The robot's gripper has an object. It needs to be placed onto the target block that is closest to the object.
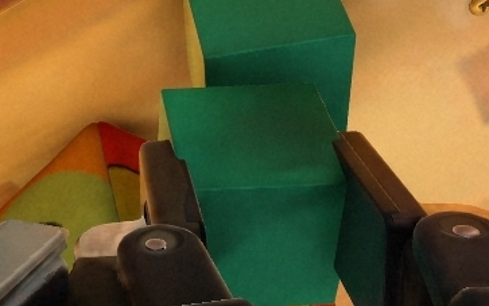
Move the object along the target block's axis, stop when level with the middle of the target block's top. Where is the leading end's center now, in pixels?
(222, 115)

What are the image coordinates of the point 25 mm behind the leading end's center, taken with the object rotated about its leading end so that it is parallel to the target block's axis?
(258, 250)

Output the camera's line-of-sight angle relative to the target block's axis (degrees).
47.7 deg

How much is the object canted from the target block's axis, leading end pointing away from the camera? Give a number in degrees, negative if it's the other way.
9.3

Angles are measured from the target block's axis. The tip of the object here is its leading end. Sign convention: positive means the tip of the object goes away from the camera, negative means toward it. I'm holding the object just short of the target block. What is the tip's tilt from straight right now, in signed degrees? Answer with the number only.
9.3

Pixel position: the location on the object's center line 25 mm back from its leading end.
(258, 234)

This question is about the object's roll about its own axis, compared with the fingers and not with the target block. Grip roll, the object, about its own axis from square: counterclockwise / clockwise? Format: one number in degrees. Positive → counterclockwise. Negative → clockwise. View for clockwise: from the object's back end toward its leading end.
-2.3

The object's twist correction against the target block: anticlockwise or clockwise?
The twist correction is anticlockwise.

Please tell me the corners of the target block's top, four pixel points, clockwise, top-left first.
(203, 58), (358, 33), (347, 137), (209, 158)

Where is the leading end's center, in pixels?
(230, 145)

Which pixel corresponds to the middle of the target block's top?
(279, 99)

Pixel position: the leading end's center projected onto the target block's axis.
(289, 130)

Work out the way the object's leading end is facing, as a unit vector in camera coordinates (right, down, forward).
[-0.07, -0.58, 0.81]
